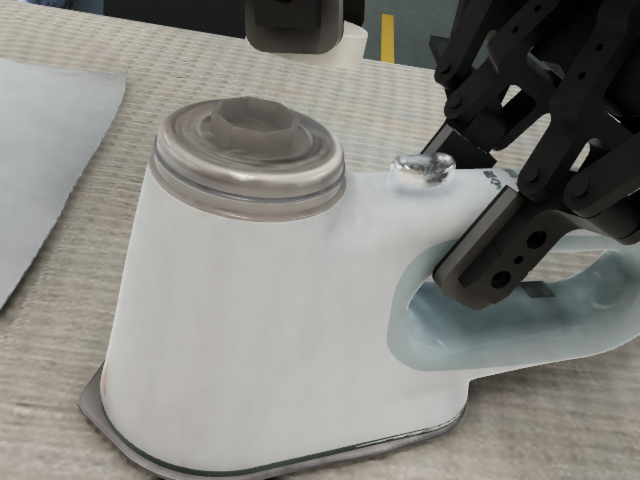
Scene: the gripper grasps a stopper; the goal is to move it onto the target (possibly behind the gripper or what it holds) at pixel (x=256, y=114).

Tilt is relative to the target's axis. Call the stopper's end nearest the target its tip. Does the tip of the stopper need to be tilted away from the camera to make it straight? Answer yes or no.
yes

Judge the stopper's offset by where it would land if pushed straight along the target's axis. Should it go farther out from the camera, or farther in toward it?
Farther out from the camera, 7 mm.

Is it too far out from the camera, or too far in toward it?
Too far in toward the camera, 7 mm.

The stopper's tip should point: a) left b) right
b

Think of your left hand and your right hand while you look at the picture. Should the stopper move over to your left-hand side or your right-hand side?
It should move over to the left-hand side.

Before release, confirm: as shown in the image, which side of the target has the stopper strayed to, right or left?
Right

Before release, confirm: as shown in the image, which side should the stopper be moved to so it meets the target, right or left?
Left
